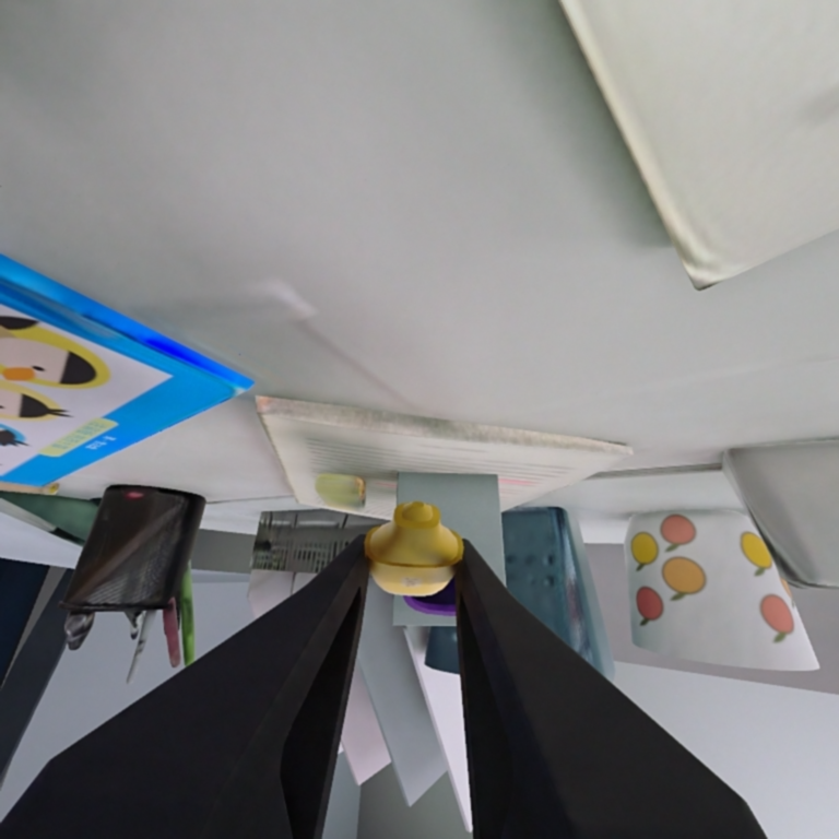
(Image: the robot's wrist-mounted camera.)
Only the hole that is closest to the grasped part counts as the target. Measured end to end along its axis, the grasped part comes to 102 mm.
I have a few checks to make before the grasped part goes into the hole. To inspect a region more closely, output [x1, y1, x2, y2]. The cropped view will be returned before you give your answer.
[290, 470, 520, 700]
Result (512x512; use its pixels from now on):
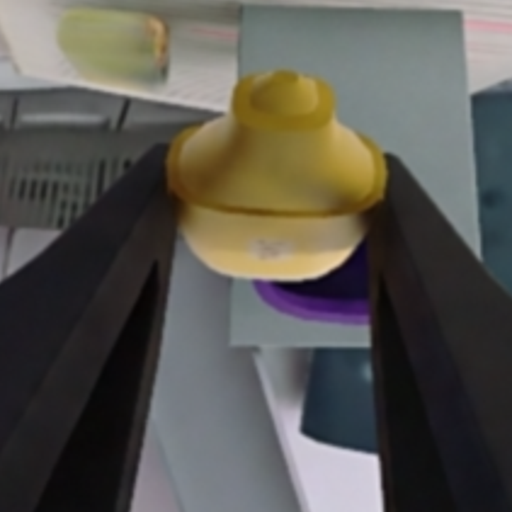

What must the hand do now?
Tilt the grasped part's rear end 9° toward the bottom of the picture, pivoting on its leading end. Shift the grasped part 16.3 mm to the right and 3.8 mm toward the bottom of the picture. Then slide it straight in.

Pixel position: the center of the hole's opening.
(349, 265)

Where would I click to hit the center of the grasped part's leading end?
(268, 246)

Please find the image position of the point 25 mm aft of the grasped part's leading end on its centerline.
(270, 225)

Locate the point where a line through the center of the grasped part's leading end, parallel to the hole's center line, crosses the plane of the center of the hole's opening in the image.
(267, 244)

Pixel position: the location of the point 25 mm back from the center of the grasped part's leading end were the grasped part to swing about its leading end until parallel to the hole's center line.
(273, 252)

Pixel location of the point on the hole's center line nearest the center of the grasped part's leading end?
(355, 268)

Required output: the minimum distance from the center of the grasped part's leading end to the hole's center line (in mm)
16.7
